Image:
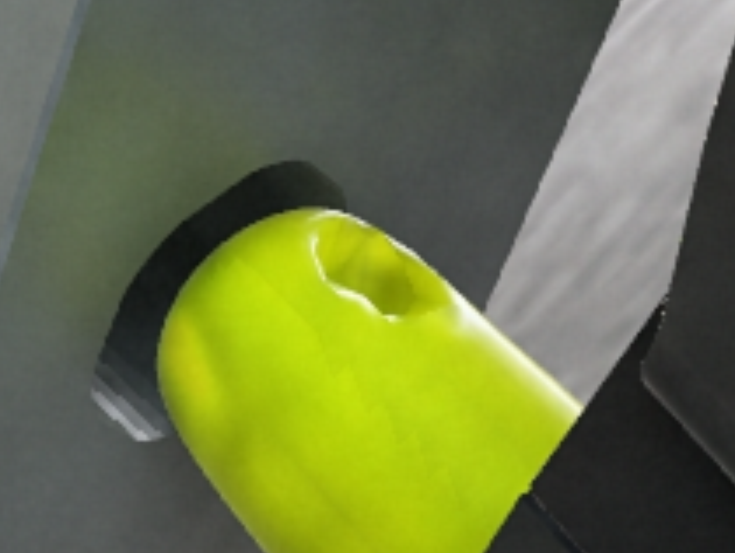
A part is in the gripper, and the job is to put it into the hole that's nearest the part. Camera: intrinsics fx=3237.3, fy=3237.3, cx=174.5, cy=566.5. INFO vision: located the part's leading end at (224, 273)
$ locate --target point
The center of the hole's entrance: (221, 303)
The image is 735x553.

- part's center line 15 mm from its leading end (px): (346, 401)
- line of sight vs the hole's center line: 61.5 deg
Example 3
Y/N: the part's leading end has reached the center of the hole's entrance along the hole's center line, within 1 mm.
yes
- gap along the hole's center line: 0.6 mm
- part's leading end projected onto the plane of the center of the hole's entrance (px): (219, 269)
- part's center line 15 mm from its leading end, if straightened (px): (354, 386)
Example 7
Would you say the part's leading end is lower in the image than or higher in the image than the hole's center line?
higher
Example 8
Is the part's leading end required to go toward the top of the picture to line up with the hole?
no
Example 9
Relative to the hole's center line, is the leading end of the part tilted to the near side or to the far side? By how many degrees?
3.5 deg to the near side
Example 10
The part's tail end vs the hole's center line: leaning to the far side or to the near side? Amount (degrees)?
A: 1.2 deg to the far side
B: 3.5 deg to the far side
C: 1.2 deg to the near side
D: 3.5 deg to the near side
B
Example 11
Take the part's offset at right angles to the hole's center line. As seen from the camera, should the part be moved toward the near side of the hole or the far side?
far
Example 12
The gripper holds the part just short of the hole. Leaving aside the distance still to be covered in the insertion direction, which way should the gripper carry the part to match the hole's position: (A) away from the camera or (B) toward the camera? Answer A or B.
A
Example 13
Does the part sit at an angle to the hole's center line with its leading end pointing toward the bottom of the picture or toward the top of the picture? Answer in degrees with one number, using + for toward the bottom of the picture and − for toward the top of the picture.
-4.7
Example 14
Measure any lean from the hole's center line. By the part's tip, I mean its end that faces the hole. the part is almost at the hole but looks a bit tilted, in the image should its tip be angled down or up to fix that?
its tip should be angled down.
